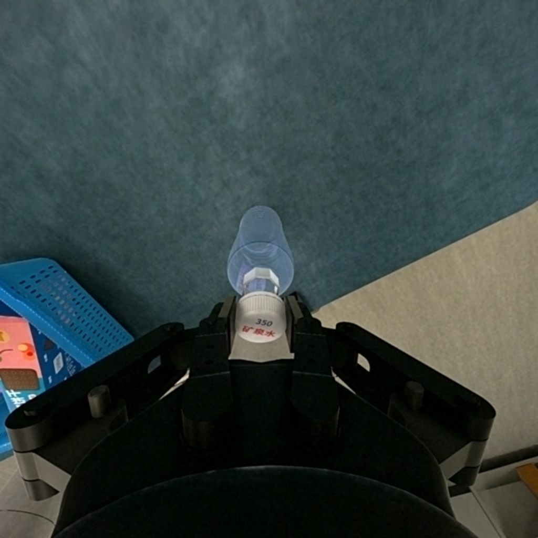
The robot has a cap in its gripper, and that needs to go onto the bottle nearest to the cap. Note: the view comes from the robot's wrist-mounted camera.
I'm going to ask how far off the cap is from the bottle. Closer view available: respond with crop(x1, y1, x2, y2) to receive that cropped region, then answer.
crop(220, 250, 320, 350)
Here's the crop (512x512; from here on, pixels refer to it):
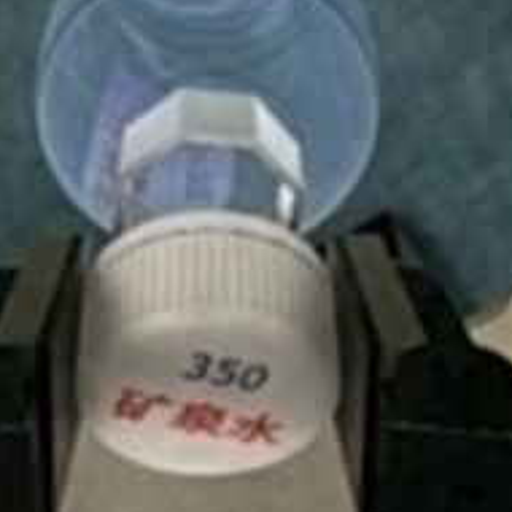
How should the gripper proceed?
Tilt the cap's tail end 12° towards the camera, pivoting on its leading end. Move the cap 0.0066 m towards the camera. Then slide it straight on.
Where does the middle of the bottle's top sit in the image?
(207, 215)
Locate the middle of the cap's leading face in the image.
(208, 298)
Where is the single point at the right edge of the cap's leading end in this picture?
(331, 297)
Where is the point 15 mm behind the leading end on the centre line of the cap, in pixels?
(208, 390)
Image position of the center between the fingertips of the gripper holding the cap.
(208, 318)
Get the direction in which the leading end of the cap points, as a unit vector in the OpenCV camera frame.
[-0.03, -0.62, 0.78]
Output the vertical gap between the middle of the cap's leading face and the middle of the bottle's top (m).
0.0100 m
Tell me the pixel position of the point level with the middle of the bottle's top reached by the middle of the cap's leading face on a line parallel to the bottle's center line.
(208, 255)
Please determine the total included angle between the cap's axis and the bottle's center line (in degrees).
12°
